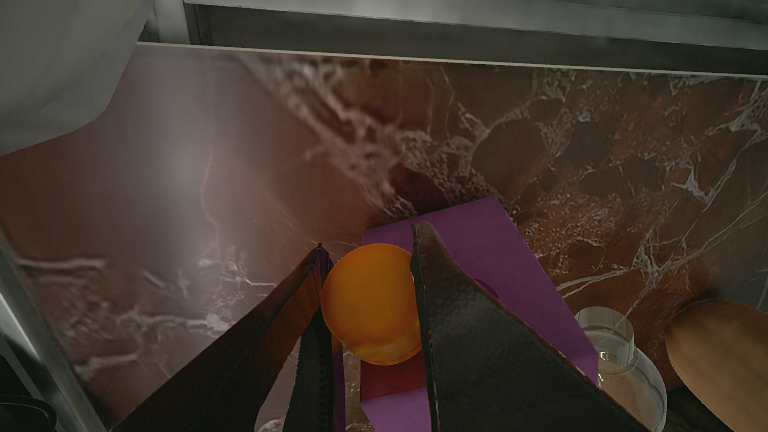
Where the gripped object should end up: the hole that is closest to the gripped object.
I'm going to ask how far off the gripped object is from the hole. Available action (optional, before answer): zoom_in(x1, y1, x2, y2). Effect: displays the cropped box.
zoom_in(250, 72, 610, 432)
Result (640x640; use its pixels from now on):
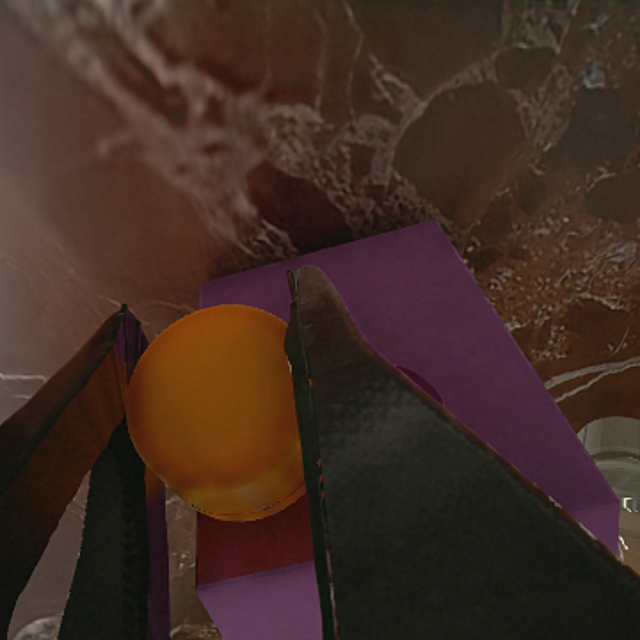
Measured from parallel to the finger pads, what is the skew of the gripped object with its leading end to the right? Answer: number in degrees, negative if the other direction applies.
-1
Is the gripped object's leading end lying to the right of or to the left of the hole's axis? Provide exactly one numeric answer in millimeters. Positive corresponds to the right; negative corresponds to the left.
-18.7
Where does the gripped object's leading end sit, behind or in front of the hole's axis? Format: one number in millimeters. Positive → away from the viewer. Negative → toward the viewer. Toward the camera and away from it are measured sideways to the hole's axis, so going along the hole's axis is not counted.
-0.9
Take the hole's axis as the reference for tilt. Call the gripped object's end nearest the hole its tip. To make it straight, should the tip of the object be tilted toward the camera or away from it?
The tip should be tilted 19° toward the camera.
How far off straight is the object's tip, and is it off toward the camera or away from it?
19°, away from the camera
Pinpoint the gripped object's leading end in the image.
[244, 427]
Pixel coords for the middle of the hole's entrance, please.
[356, 424]
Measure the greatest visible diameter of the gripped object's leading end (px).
181 px
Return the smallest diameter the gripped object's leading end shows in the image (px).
164 px
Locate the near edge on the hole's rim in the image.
[389, 496]
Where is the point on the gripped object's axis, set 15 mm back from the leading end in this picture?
[218, 391]
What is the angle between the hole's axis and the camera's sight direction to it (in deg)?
42°
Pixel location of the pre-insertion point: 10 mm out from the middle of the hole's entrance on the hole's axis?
[345, 385]
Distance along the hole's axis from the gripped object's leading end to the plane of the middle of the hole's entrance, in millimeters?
9.3 mm
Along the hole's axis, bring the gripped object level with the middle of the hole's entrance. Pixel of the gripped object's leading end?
[258, 462]
